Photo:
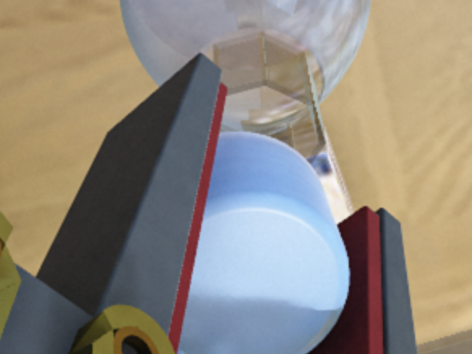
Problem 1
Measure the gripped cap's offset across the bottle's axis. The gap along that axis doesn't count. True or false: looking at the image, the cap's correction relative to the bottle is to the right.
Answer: True
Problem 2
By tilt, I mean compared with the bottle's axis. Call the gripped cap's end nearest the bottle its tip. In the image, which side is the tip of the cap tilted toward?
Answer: Left
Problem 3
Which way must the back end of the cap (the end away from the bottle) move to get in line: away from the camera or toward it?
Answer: Away from the camera
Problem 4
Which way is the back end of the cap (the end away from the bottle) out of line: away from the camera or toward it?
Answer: Toward it
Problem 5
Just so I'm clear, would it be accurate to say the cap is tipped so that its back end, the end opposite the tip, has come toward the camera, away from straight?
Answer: Yes
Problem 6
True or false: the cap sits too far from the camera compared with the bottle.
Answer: False
